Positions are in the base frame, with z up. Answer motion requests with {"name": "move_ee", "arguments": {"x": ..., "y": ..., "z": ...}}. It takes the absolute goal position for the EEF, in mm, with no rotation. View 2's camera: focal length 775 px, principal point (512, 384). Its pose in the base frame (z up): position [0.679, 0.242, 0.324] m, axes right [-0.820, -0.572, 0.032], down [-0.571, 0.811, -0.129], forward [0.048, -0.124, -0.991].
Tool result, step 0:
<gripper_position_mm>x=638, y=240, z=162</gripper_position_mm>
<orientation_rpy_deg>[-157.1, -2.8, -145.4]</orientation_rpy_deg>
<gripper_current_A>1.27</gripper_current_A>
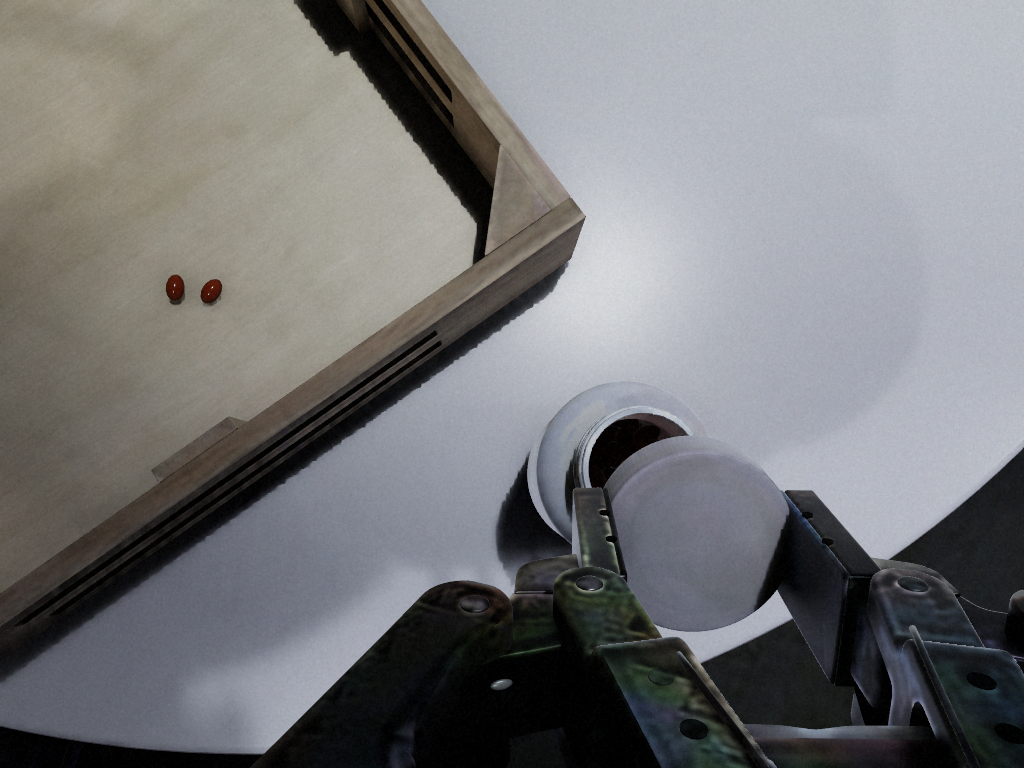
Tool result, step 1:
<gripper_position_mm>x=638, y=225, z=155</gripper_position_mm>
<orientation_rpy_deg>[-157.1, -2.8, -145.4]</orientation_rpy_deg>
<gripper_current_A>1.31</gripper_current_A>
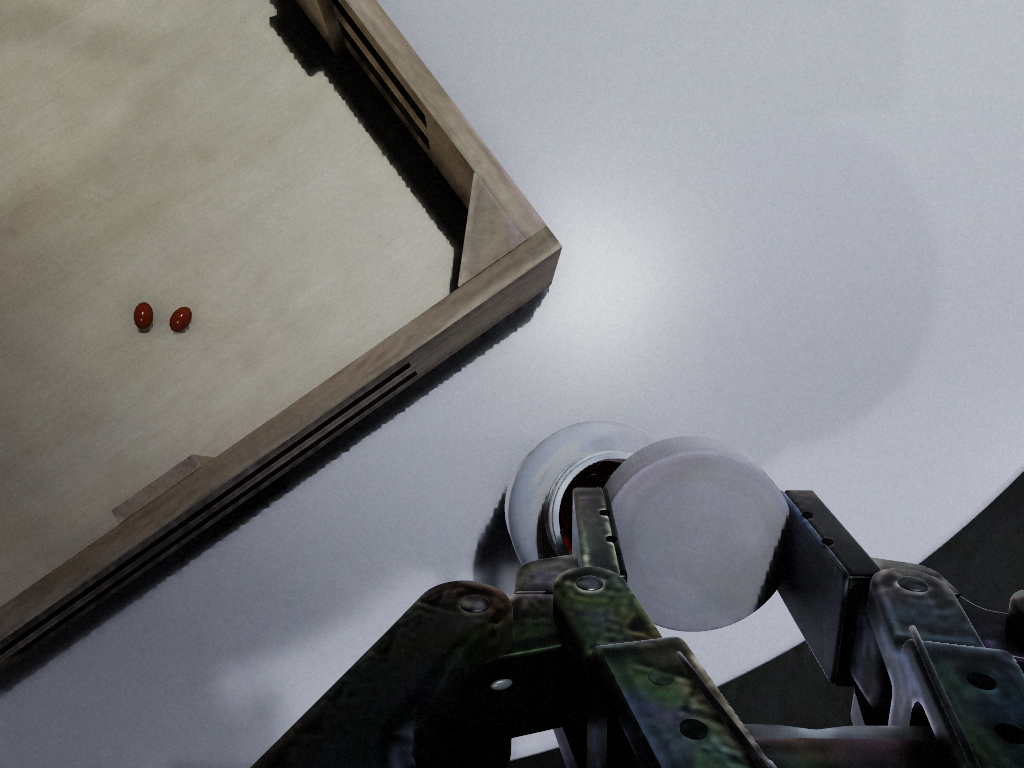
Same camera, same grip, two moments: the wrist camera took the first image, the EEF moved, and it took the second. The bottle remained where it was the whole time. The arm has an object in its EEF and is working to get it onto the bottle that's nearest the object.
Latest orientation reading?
[-157.1, -2.8, -145.4]

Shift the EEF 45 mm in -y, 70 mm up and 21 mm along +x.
{"name": "move_ee", "arguments": {"x": 659, "y": 180, "z": 225}}

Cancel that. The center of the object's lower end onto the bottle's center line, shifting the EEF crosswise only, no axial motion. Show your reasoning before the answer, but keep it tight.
Now at x=638, y=225, z=155
Move by x=7, y=5, z=0
x: 638 + 7 = 645
y: 225 + 5 = 230
z: 155 + 0 = 155
So: {"name": "move_ee", "arguments": {"x": 645, "y": 230, "z": 155}}
